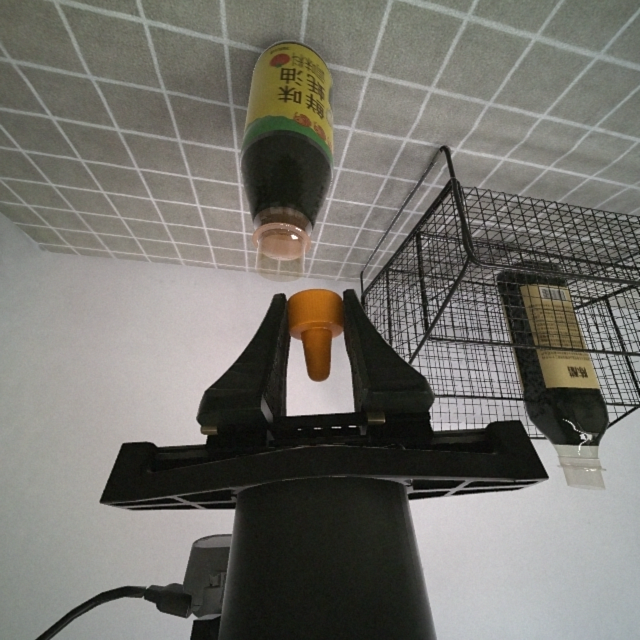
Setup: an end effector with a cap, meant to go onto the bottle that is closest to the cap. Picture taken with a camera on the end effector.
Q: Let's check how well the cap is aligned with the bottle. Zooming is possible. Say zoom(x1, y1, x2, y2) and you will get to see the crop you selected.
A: zoom(210, 200, 430, 420)
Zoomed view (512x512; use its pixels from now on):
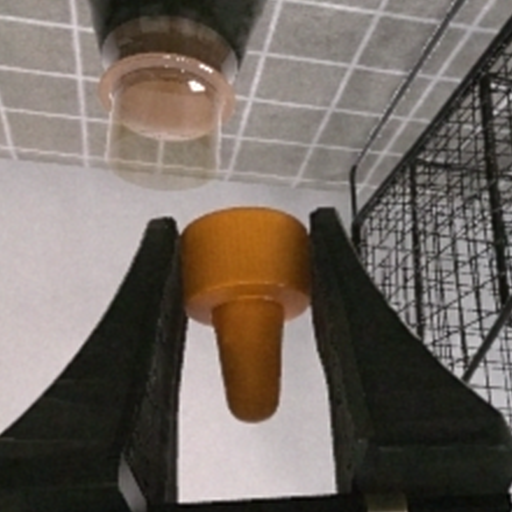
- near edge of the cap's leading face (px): (248, 205)
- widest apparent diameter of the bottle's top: 114 px
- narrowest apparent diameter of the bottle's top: 66 px
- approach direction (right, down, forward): [0.02, -0.94, 0.35]
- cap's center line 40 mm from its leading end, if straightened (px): (239, 404)

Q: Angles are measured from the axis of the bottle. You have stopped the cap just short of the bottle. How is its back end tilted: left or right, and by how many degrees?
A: Right, 4°

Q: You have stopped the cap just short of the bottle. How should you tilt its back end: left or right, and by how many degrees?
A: Left, 4°
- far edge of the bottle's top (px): (168, 141)

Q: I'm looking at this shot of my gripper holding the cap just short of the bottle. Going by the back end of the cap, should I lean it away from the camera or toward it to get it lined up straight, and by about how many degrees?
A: Away from the camera, 4°
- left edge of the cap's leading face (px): (177, 239)
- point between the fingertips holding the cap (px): (245, 247)
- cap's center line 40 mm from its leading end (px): (253, 401)
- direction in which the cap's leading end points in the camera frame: [-0.06, -0.91, 0.41]

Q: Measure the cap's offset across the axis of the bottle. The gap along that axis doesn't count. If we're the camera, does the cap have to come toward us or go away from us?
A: toward us

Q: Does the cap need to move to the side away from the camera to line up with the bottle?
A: No
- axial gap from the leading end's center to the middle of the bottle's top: 25 mm
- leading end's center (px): (243, 238)
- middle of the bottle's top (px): (166, 110)
